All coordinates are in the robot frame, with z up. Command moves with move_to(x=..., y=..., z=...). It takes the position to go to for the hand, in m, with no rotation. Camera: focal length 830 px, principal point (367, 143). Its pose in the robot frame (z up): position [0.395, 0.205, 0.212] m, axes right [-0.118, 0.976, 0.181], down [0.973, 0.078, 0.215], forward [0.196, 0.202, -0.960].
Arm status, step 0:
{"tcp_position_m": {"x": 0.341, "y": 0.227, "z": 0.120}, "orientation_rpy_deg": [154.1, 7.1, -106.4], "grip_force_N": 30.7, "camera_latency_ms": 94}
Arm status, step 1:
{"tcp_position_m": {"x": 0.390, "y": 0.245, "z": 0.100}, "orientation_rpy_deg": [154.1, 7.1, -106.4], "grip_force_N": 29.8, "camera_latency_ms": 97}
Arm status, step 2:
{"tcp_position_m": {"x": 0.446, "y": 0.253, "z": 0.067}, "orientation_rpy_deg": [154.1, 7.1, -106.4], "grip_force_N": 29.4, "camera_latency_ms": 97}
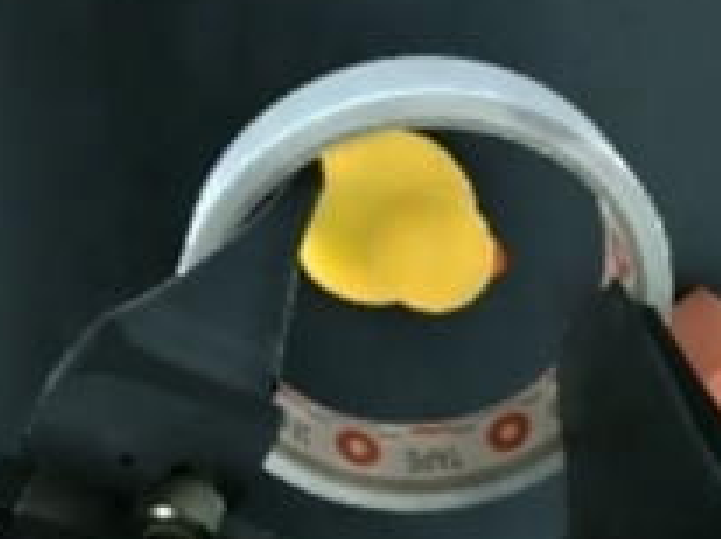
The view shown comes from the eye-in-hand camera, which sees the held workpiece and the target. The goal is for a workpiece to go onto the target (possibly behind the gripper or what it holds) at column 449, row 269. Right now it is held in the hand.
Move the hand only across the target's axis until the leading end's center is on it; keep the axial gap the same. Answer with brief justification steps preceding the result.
Now at {"x": 0.446, "y": 0.253, "z": 0.067}
Move by {"x": 0.006, "y": 0.012, "z": 0.000}
x: 0.446 + 0.006 = 0.452
y: 0.253 + 0.012 = 0.265
z: 0.067 + 0.000 = 0.067
=> move_to(x=0.452, y=0.265, z=0.067)

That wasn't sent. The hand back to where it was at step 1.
move_to(x=0.390, y=0.245, z=0.100)
